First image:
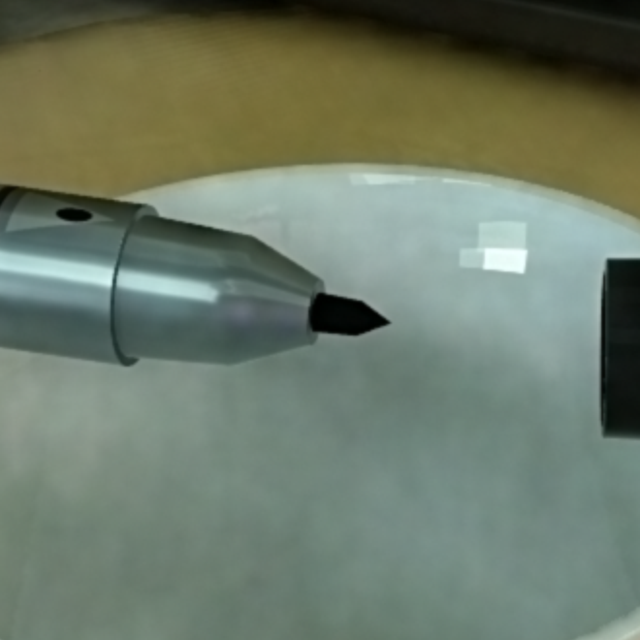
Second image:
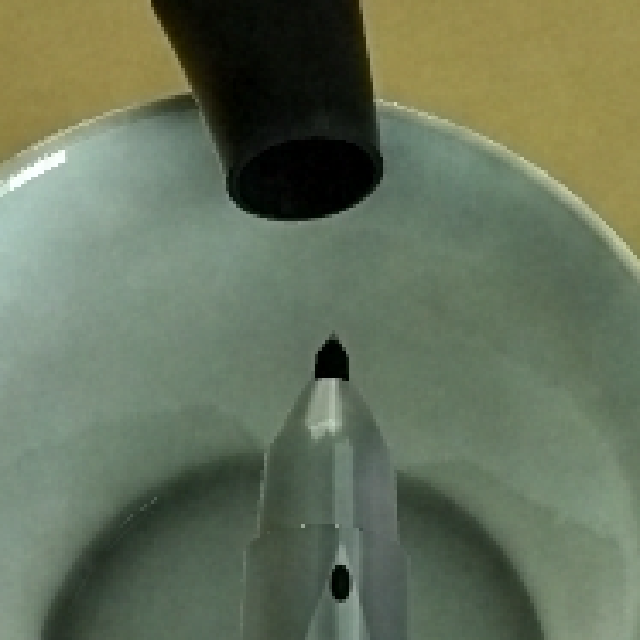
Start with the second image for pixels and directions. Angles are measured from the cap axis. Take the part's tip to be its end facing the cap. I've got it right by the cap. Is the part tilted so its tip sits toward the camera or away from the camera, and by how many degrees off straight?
Tip away from the camera, 4°
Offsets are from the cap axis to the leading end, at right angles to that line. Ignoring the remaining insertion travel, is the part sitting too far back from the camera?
No.
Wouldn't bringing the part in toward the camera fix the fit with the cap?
No
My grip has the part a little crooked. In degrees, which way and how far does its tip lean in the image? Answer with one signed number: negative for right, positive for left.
-10°
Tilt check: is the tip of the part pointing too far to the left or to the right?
right
